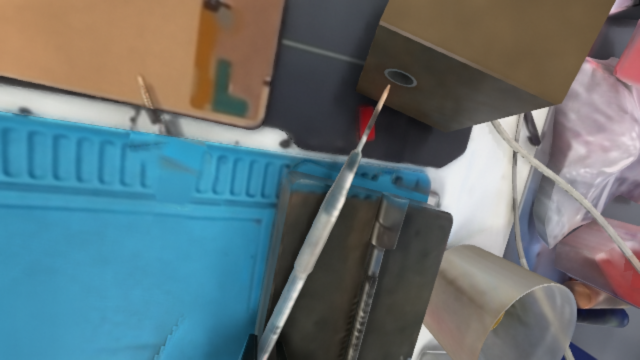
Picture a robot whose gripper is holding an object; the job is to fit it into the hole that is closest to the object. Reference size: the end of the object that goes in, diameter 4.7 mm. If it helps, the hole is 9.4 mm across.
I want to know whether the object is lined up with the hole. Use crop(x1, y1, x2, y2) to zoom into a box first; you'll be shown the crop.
crop(290, 20, 460, 190)
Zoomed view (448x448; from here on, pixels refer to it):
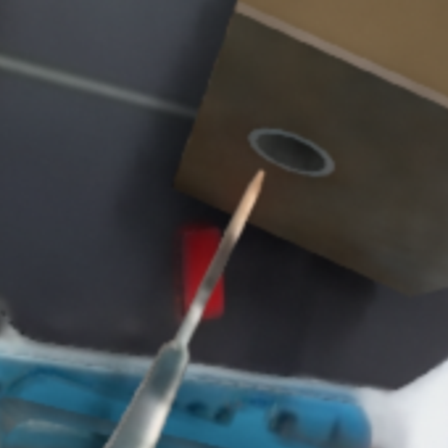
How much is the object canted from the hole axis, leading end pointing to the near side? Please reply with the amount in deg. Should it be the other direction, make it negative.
4
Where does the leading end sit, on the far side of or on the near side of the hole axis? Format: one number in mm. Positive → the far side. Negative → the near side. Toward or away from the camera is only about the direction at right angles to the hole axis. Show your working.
Leading end at (262, 170), hole at (290, 153)
Gap along the axis ≈ 4.8 mm
Pushed straight in, it lands at (279, 134)
Its miss has a component of 12.5 px to the near side
Scale that way ≈ 3.15 px/mm
Offset = 12.5 / 3.15 = 4.0 mm
So: -4.0
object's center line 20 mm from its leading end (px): (192, 318)
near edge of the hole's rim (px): (297, 139)
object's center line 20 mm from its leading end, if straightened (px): (193, 317)
